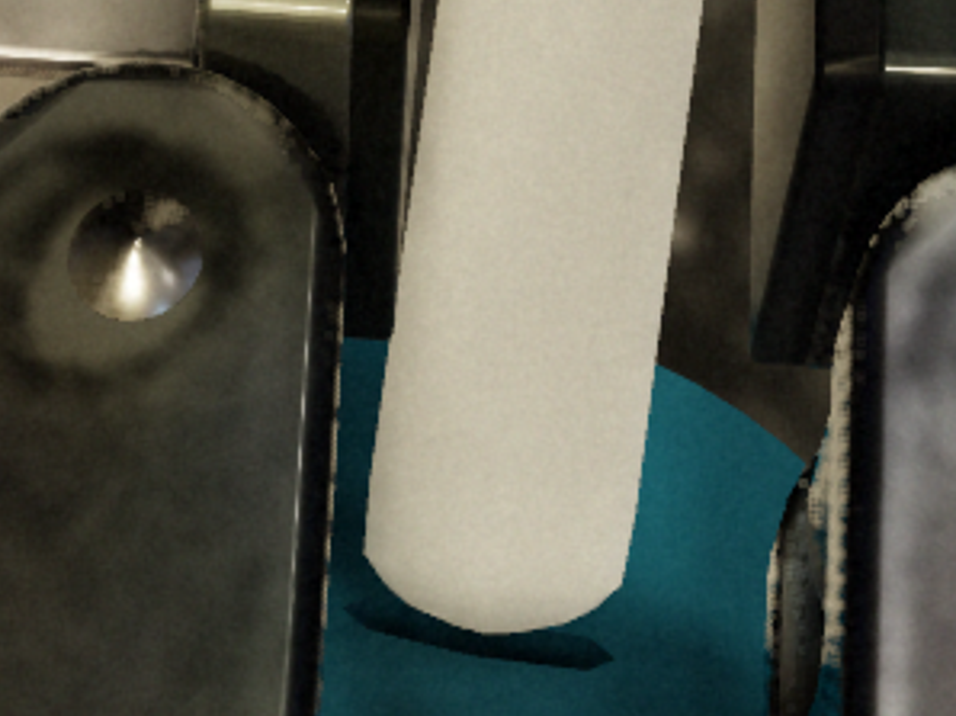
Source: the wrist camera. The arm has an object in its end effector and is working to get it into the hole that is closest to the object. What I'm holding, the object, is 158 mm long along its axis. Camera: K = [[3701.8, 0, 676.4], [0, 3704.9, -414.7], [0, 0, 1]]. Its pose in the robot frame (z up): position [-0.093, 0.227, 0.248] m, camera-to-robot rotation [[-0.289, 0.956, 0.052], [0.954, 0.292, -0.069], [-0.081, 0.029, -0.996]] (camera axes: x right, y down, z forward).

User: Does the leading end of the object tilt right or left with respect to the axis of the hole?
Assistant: right

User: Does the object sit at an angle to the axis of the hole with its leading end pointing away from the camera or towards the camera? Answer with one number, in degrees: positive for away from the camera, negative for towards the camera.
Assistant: 14

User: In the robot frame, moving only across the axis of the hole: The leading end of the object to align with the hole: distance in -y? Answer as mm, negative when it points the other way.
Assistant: 0.2

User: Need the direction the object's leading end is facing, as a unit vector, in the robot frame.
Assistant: [0.75, 0.08, -0.66]

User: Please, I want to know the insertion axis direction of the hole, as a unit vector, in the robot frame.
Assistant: [0.89, 0.00, -0.46]

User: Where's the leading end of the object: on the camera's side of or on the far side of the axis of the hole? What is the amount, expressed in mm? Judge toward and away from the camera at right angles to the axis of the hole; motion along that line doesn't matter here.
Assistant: 0.2 mm to the far side

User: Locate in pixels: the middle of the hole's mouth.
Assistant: [478, 636]

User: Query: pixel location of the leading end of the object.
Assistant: [488, 620]

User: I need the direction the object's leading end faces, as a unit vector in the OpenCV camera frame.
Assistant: [-0.08, 0.72, 0.69]

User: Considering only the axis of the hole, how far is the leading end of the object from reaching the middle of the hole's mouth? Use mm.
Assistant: 1.0 mm

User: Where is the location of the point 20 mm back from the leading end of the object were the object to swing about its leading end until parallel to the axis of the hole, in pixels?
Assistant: [572, 320]

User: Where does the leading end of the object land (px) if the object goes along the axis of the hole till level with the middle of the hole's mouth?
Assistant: [484, 634]
